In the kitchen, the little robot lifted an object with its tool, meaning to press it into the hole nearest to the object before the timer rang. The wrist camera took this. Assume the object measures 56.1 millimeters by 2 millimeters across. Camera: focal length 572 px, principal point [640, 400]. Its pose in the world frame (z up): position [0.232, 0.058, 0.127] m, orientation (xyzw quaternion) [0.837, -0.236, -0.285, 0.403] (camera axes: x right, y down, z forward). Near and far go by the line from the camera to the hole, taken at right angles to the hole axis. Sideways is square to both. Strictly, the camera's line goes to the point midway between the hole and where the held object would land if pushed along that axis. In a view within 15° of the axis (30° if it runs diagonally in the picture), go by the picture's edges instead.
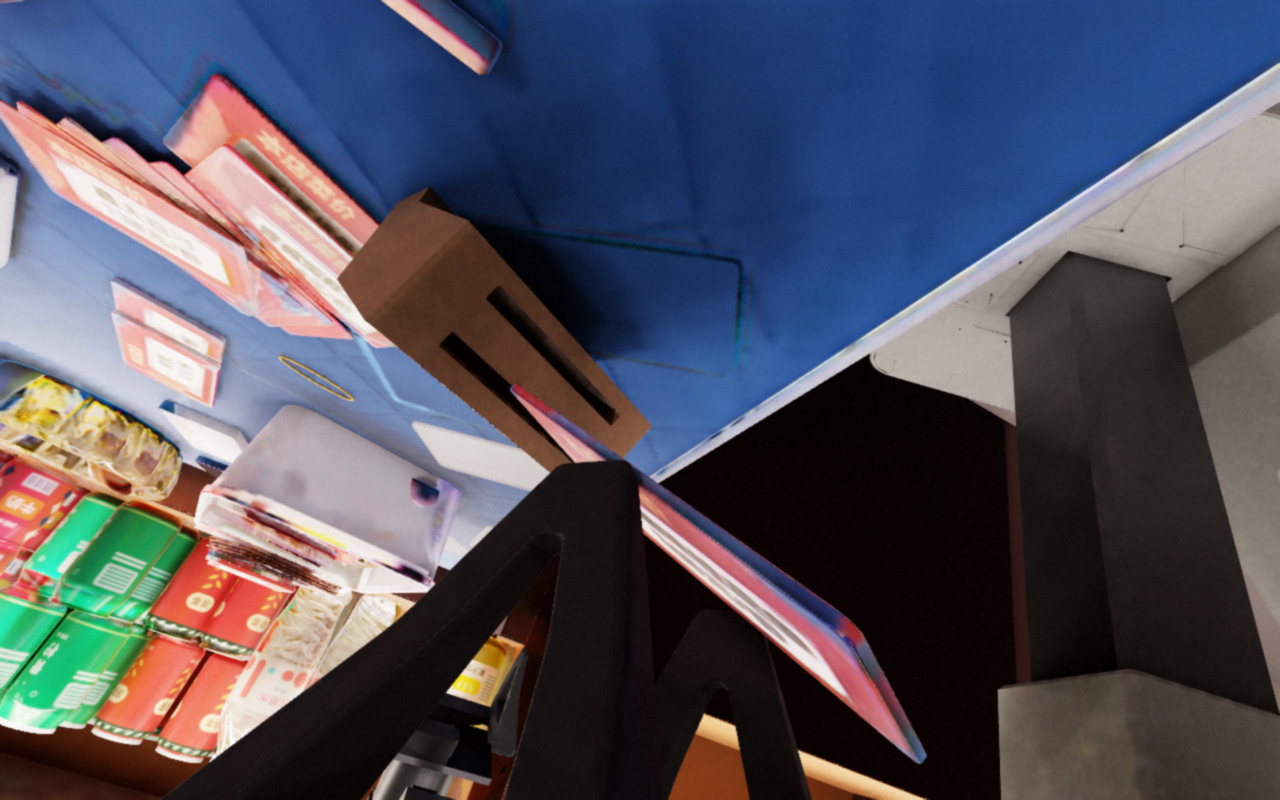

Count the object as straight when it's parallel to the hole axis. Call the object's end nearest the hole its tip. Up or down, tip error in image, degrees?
Down 3°
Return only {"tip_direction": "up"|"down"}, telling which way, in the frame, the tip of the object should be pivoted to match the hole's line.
{"tip_direction": "up"}
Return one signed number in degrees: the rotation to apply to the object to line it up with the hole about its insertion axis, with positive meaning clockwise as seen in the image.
-5
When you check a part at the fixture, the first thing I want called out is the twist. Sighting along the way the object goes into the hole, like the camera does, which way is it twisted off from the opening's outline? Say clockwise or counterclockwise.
clockwise
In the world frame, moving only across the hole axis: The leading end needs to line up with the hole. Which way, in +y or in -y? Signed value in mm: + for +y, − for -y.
+4.4
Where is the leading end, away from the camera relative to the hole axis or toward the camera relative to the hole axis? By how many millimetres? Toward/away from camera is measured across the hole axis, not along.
4.4 mm away
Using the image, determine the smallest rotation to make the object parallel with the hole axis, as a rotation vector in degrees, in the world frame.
[-1, -3, 0]
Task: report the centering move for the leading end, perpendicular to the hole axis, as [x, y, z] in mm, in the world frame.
[0.6, 4.4, 0.1]
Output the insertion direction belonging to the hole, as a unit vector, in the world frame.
[-0.84, 0.13, -0.53]
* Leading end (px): [574, 456]
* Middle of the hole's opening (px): [520, 405]
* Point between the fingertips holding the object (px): [674, 551]
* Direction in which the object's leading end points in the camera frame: [-0.58, -0.32, 0.75]
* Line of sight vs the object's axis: 39°
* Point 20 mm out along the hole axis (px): [550, 434]
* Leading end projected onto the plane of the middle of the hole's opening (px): [530, 414]
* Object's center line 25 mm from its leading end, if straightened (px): [626, 506]
